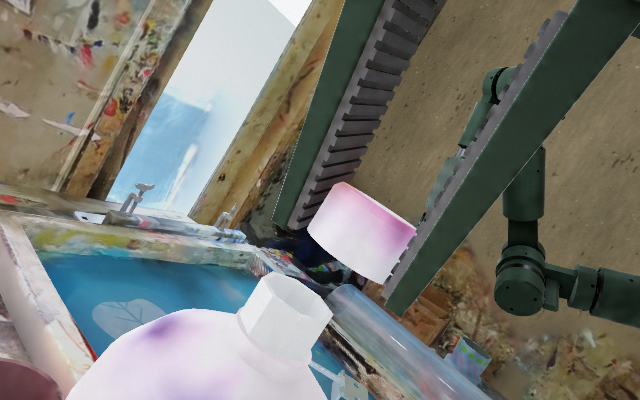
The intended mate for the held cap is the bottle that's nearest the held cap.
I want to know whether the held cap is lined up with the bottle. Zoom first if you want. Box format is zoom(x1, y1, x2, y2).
zoom(210, 170, 430, 390)
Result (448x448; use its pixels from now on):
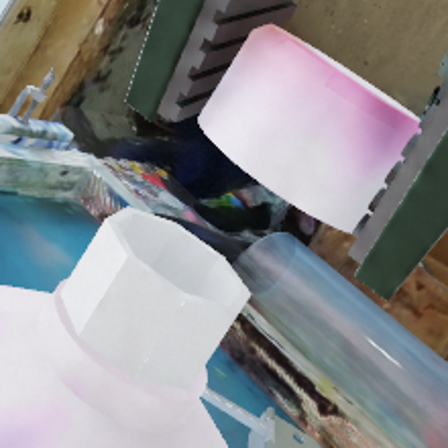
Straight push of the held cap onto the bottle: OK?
No. Shift the held cap 5 mm left and 3 mm toward the camera. Then slide it straight on.
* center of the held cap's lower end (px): (282, 171)
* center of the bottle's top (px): (180, 257)
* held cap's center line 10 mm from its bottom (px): (322, 110)
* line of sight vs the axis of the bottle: 70°
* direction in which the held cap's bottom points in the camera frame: [-0.53, 0.84, 0.12]
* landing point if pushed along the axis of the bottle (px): (217, 271)
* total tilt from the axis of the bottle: 1°
